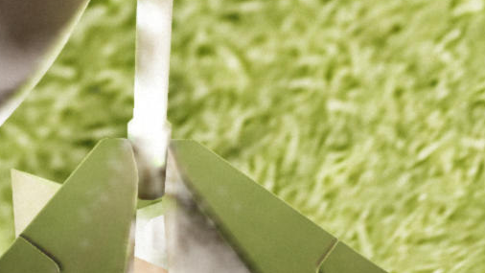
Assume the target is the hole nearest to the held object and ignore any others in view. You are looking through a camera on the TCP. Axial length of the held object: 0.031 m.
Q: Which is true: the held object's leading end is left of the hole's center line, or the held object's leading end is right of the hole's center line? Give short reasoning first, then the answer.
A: Leading end at (147, 186), hole at (175, 233)
Gap along the axis ≈ 5.3 mm
Pushed straight in, it lands at (145, 215)
Its miss has a component of 30.0 px left
Scale that way ≈ 7.1 px/mm
Offset = 30.0 / 7.1 = 4.2 mm
Final answer: Left

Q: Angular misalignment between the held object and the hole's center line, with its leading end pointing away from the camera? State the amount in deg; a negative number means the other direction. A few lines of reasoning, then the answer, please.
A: Leading end at (147, 186)
20 mm back along its center line: (152, 63)
If it were straight, that would be at (152, 63)
The difference has a component of 0.3 px toward the camera
At about 3.88 px/mm, that's 0.3 / 3.88 = 0.1 mm
Its back end leans asin(0.1 / 20) = 0° that way
Final answer: 0

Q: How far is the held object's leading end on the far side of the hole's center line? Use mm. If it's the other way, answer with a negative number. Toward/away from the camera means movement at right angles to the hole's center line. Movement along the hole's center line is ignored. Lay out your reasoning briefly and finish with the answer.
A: Leading end at (147, 186), hole at (175, 233)
Gap along the axis ≈ 5.3 mm
Pushed straight in, it lands at (145, 215)
Its miss has a component of 15.7 px away from the camera
Scale that way ≈ 4.66 px/mm
Offset = 15.7 / 4.66 = 3.4 mm
Final answer: +3.4

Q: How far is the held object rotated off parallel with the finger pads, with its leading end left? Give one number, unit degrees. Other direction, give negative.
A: -1
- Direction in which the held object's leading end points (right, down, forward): [0.03, 0.84, 0.54]
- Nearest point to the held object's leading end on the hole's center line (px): (177, 204)
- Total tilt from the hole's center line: 0°
